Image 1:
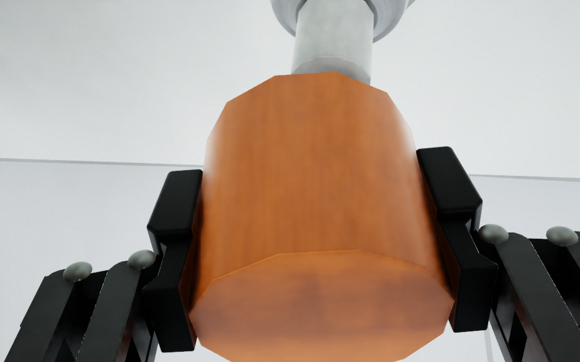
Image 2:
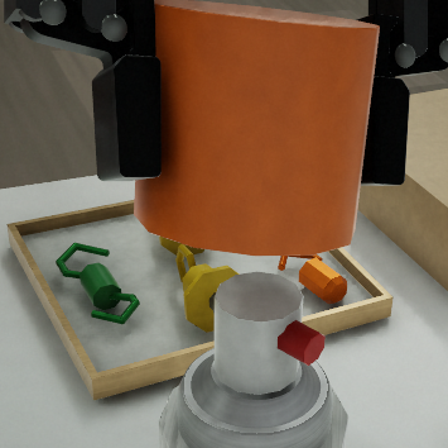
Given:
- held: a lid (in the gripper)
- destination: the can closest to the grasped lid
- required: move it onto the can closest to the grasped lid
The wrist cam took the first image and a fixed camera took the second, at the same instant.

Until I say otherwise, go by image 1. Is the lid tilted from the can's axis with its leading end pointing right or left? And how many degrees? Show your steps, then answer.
Leading end at (308, 152)
30 mm back along its center line: (317, 273)
If it were straight, that would be at (295, 289)
The difference has a component of 20.8 px right
At about 5.5 px/mm, that's 20.8 / 5.5 = 3.8 mm
Its rear end leans asin(3.8 / 30) = 7° that way, so its leading end points left
Answer: 7° left
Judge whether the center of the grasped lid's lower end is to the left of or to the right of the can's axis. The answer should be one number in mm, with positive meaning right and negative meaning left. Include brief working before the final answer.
Leading end at (308, 152), can at (330, 83)
Gap along the axis ≈ 18.1 mm
Pushed straight on, it lands at (315, 84)
Its miss has a component of 14.3 px left
Scale that way ≈ 4.4 px/mm
Offset = 14.3 / 4.4 = 3.2 mm
Answer: -3.2
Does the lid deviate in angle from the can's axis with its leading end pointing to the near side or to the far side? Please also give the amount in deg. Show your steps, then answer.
If it were straight, the lid would be seen about 59° from end-on
It's seen about 45° from end-on
Its rear end leans 59 - 45 = 14° to the near side, so its leading end points to the far side
Answer: 14° to the far side
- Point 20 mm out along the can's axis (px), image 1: (323, 159)
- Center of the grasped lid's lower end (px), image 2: (246, 224)
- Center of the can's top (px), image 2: (259, 295)
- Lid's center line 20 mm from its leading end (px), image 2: (255, 121)
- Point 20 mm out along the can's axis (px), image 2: (261, 211)
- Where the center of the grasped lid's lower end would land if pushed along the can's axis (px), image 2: (244, 299)
